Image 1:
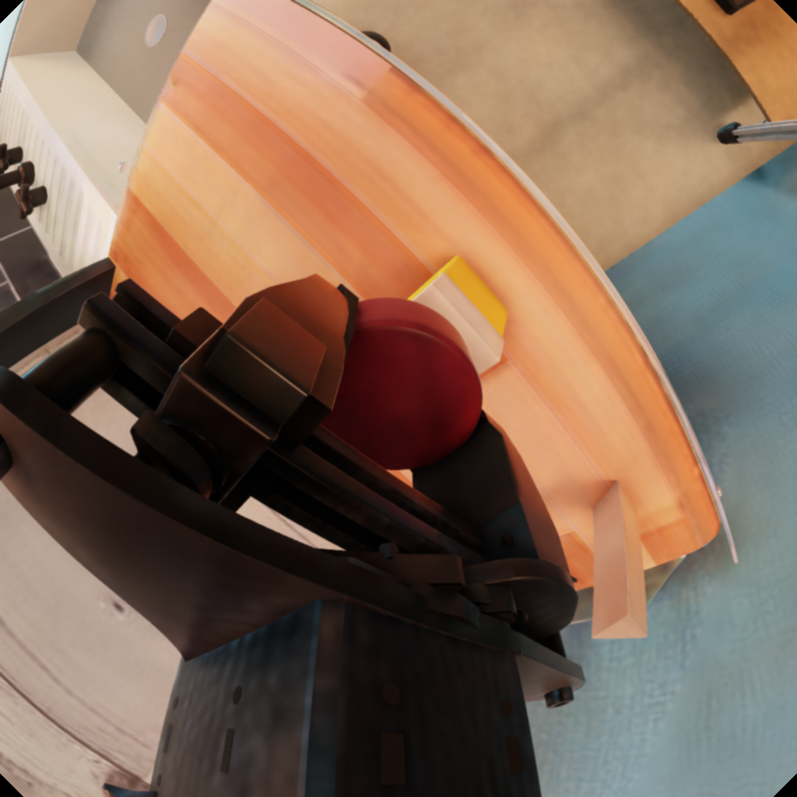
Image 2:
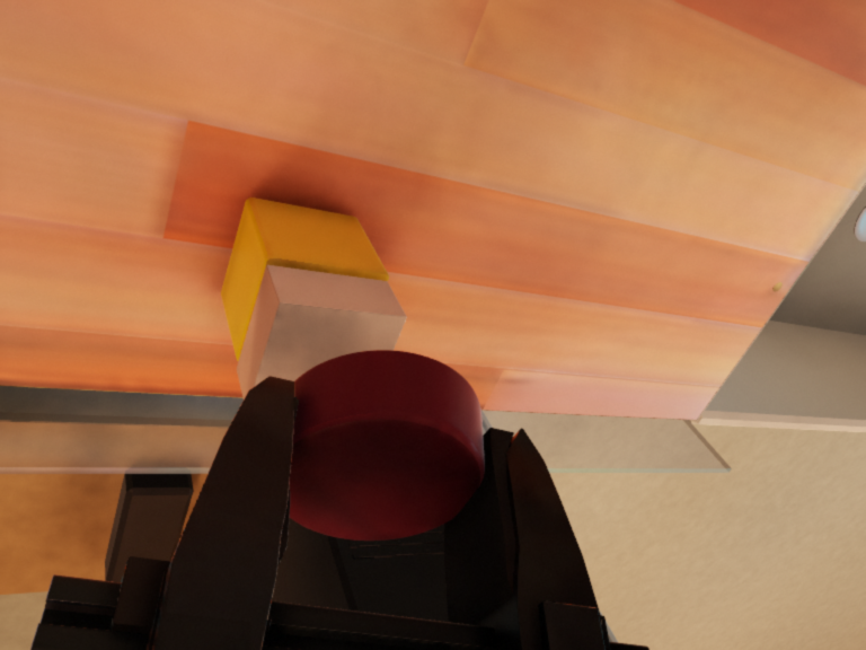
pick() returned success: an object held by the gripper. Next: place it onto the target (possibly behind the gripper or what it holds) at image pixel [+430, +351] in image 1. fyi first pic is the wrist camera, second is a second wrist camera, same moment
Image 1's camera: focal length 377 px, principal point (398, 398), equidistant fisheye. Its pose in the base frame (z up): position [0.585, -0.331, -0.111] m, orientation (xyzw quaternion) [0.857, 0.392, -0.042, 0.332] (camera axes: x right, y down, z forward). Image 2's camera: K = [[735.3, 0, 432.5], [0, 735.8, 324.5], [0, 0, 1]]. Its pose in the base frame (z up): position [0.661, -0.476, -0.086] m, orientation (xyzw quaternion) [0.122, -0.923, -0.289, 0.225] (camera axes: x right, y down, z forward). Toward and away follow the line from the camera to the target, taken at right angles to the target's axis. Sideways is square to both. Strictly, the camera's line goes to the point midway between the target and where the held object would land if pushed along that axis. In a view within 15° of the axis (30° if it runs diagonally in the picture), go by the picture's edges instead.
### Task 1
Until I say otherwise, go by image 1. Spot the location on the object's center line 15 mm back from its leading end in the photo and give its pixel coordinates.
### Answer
(384, 407)
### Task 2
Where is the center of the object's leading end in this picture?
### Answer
(389, 371)
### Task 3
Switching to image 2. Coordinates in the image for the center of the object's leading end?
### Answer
(379, 417)
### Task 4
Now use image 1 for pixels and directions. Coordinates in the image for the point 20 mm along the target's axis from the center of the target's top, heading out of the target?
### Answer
(409, 386)
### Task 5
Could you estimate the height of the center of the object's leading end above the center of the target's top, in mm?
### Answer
19.0 mm
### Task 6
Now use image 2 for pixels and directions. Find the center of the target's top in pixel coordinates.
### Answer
(326, 364)
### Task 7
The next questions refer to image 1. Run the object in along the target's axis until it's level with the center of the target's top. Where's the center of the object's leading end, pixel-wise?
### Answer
(412, 340)
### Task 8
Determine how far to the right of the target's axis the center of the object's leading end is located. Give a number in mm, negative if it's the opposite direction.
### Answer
-6.3
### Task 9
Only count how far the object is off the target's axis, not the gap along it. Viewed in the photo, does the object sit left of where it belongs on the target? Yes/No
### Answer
Yes
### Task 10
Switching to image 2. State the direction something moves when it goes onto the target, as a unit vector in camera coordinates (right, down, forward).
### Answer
[-0.34, -0.59, 0.73]
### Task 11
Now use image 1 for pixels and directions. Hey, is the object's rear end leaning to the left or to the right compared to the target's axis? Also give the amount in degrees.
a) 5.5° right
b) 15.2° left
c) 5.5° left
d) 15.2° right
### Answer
d
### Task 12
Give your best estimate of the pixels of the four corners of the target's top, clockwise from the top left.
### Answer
(365, 343), (431, 283), (501, 361), (429, 409)
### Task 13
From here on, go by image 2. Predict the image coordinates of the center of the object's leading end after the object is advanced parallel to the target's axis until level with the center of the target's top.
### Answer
(354, 358)
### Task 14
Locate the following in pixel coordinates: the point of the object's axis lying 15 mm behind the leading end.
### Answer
(381, 480)
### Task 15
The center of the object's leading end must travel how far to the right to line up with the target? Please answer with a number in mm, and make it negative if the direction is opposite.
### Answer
-6.1
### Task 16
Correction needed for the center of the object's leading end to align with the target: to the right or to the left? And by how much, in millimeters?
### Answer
Left, 6.1 mm
